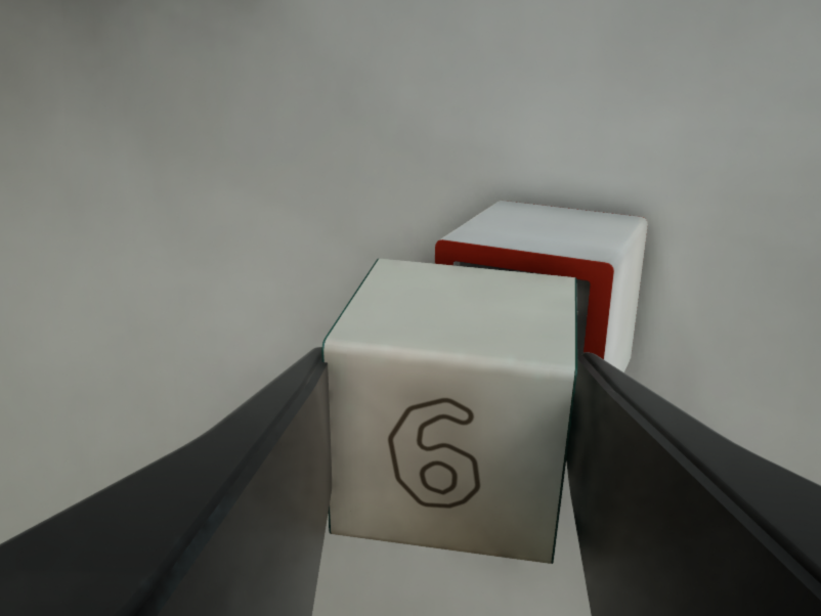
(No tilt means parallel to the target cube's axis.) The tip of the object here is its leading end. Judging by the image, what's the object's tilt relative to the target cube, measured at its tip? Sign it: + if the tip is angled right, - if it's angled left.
-14°
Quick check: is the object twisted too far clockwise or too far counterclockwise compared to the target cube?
clockwise
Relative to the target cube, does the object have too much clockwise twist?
Yes.
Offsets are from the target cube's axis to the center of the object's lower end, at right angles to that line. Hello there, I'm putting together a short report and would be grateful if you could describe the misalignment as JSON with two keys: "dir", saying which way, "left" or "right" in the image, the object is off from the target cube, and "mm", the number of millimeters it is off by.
{"dir": "left", "mm": 4.8}
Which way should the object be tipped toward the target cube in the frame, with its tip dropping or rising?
dropping
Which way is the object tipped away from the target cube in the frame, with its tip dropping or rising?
rising
